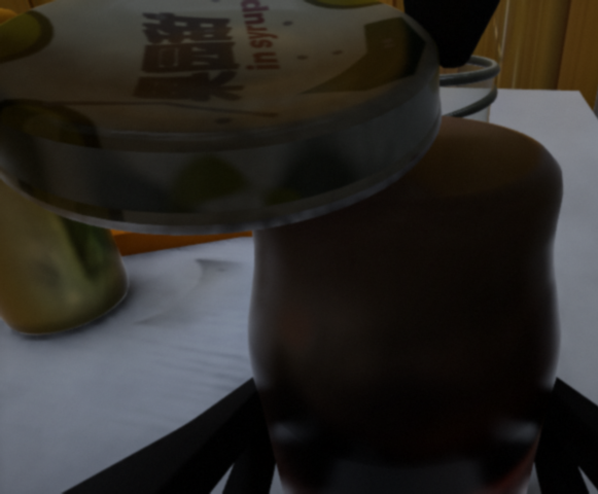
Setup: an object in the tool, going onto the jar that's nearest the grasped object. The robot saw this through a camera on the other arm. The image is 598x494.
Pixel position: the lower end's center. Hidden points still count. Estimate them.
(239, 102)
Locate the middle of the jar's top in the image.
(402, 145)
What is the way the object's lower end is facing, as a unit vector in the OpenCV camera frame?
[-0.06, 0.72, 0.69]
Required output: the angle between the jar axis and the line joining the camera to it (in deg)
73 degrees
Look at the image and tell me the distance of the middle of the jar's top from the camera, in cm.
7.7 cm
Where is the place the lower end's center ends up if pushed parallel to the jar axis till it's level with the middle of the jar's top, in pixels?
(250, 162)
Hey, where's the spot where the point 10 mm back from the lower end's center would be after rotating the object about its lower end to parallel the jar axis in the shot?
(225, 26)
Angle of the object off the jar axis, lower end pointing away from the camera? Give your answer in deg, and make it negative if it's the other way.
14
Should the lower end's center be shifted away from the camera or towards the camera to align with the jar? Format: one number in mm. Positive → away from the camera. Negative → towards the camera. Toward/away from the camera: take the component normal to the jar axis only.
3
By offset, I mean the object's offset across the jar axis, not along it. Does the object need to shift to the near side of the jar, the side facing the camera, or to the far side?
far
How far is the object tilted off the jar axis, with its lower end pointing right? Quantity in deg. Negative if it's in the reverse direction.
-2
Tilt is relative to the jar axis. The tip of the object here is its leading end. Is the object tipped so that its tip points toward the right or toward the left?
Its tip points toward the left.
